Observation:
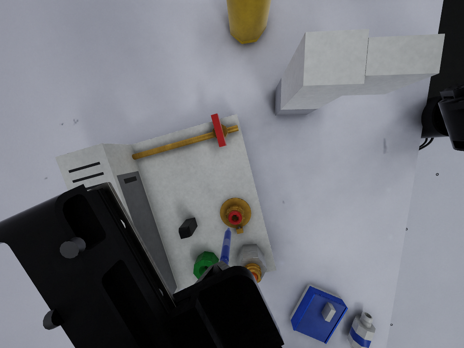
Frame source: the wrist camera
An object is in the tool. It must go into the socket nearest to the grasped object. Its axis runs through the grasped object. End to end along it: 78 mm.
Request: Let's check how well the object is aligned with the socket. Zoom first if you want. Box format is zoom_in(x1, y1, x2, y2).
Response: zoom_in(180, 170, 280, 270)
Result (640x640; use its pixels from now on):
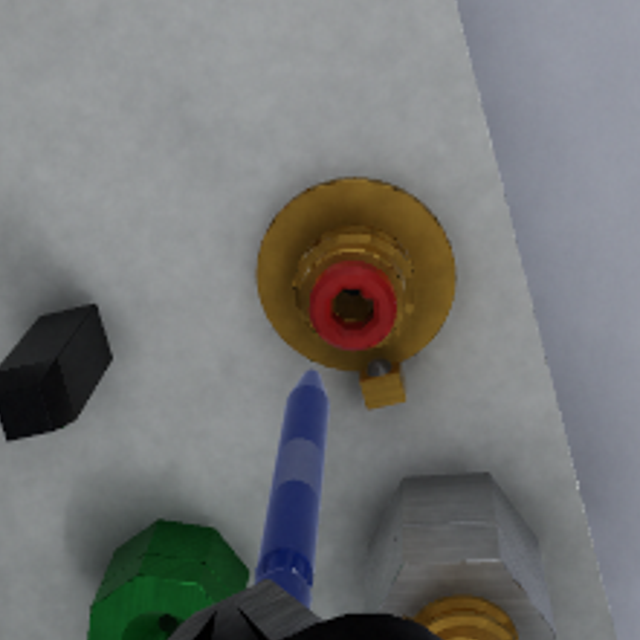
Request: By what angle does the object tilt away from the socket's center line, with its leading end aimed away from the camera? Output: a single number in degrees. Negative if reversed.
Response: 0
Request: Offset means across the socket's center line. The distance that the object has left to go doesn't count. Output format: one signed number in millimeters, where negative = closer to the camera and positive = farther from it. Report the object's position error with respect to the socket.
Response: 4
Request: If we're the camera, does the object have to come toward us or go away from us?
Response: toward us
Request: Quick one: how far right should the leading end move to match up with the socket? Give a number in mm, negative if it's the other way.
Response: +6
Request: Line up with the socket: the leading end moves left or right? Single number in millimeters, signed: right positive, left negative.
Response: +6
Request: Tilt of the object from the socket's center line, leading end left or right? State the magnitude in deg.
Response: Left, 1 deg
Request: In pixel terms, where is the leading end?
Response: [311, 377]
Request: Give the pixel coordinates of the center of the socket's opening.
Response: [352, 311]
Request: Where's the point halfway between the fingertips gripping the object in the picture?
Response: [264, 632]
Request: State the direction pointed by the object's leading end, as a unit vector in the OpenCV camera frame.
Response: [0.04, -0.14, 0.99]
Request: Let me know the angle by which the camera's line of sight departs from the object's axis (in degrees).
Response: 26 deg
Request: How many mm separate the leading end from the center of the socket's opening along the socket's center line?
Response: 23 mm
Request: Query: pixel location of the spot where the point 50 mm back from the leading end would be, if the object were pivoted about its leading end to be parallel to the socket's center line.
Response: [280, 541]
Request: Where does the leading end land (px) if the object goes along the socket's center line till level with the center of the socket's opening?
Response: [321, 327]
